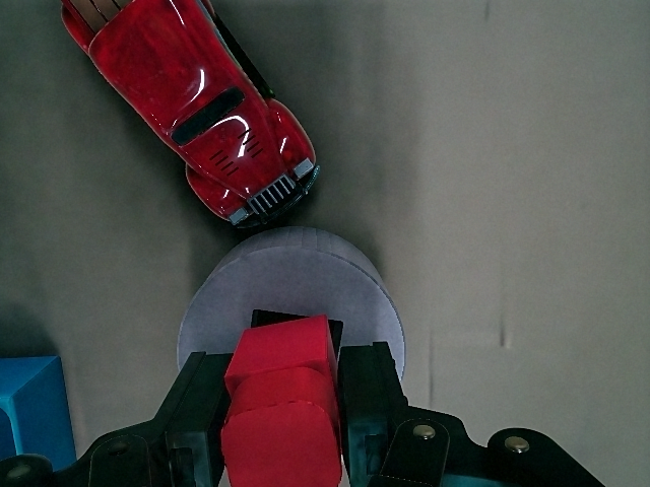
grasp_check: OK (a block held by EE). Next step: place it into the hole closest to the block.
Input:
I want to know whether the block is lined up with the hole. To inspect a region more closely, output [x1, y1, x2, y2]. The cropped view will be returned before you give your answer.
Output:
[170, 237, 420, 487]
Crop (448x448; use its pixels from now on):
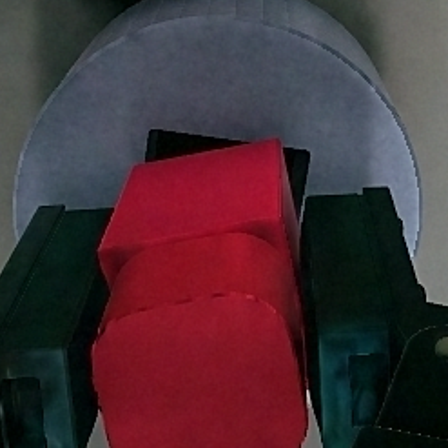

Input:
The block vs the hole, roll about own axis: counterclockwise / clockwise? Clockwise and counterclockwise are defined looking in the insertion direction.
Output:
Counterclockwise

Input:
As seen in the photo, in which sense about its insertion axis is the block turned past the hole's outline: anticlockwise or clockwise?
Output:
anticlockwise

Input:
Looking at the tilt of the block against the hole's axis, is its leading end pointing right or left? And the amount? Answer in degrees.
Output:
Right, 1 deg

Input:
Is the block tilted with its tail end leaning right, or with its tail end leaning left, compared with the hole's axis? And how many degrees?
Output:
Left, 1 deg

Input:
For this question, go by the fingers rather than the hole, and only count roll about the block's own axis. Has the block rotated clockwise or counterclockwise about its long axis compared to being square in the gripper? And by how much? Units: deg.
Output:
Counterclockwise, 8 deg

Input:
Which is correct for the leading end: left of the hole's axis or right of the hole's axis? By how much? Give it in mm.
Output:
Right, 1 mm

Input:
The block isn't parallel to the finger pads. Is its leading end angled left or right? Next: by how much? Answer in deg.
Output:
0 deg

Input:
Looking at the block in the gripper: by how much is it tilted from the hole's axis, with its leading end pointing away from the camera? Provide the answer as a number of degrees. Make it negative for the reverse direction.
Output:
+1

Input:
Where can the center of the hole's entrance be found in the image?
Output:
[218, 217]

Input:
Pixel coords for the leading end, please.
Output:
[221, 223]

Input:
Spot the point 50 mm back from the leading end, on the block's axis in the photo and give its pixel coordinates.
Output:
[203, 360]

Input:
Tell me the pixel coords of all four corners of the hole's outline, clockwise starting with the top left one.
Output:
[149, 128], [311, 150], [285, 301], [128, 281]

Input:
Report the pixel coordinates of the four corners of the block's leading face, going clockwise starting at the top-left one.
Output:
[130, 165], [280, 136], [309, 279], [164, 306]

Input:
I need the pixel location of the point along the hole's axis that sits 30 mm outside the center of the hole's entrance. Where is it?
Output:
[211, 290]

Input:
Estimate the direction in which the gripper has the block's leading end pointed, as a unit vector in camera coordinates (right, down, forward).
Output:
[-0.01, -0.18, 0.98]

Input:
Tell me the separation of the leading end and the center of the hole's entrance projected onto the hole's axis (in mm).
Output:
2 mm

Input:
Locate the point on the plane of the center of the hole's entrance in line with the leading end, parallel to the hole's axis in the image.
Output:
[221, 218]

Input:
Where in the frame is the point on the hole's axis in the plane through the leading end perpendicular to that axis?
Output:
[218, 222]
